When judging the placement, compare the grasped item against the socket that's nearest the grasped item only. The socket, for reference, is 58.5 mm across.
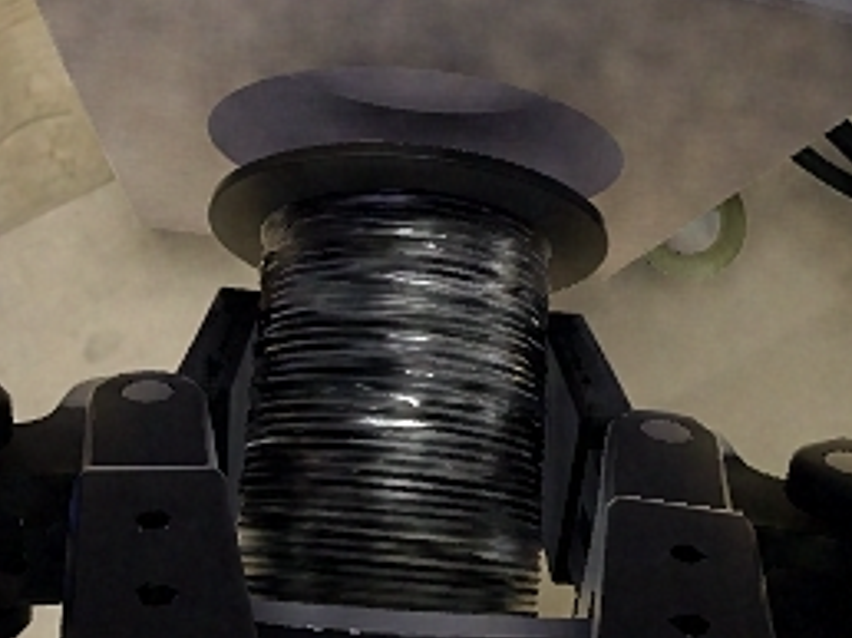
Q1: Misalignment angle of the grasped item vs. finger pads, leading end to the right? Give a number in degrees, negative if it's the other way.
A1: 0.8

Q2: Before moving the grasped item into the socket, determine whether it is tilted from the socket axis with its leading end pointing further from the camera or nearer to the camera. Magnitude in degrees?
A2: further, 6.3°

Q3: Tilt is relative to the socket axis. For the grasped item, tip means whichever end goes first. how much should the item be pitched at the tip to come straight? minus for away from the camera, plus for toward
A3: +6.3°

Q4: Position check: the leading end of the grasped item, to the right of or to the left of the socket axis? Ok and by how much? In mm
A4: right, 0.2 mm

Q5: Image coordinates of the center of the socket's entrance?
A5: (414, 156)

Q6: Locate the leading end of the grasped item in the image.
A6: (408, 232)

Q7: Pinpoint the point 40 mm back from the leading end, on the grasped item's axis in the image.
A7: (384, 525)

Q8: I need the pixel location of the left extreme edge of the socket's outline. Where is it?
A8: (210, 137)

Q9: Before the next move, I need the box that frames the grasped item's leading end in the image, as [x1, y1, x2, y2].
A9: [209, 140, 609, 296]

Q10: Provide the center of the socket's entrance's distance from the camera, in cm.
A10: 13.9 cm

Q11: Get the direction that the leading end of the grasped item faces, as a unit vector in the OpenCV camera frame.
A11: [0.06, -0.94, 0.34]

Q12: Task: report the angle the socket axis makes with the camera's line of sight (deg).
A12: 70.1°

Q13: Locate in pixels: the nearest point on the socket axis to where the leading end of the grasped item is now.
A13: (407, 231)

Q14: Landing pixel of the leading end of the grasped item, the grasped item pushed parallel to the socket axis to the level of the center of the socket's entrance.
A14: (415, 157)
